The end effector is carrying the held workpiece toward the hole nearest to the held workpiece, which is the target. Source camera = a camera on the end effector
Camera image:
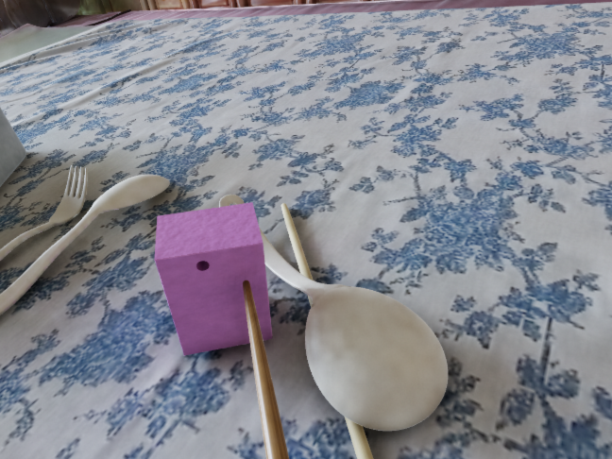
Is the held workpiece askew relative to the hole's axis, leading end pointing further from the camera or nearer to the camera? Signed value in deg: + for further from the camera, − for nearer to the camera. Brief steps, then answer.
Leading end at [245, 282]
50 mm back along its center line: [262, 372]
If it were straight, that would be at [265, 384]
The difference has a component of 12.0 px nearer to the camera
At about 1.88 px/mm, that's 12.0 / 1.88 = 6.4 mm
Its rear end leans asin(6.4 / 50) = 7° that way, so its leading end points further from the camera
Final answer: 7
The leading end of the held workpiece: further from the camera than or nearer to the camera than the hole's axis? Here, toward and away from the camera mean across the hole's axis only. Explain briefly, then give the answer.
Leading end at [245, 282], hole at [202, 265]
Gap along the axis ≈ 3.1 mm
Pushed straight in, it lands at [245, 277]
Its miss has a component of 17.2 px further from the camera
Scale that way ≈ 1.85 px/mm
Offset = 17.2 / 1.85 = 9.3 mm
Final answer: Further
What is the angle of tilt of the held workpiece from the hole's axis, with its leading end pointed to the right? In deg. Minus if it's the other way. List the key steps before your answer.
Leading end at [245, 282]
50 mm back along its center line: [262, 372]
If it were straight, that would be at [265, 384]
The difference has a component of 1.8 px to the left
At about 3.14 px/mm, that's 1.8 / 3.14 = 0.6 mm
Its rear end leans asin(0.6 / 50) = 1° that way, so its leading end points to the right
Final answer: 1
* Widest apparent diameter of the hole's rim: 13 px
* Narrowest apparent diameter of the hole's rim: 10 px
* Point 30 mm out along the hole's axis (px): [206, 320]
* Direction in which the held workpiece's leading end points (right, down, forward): [-0.19, -0.50, 0.85]
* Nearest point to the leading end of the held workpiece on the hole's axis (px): [203, 270]
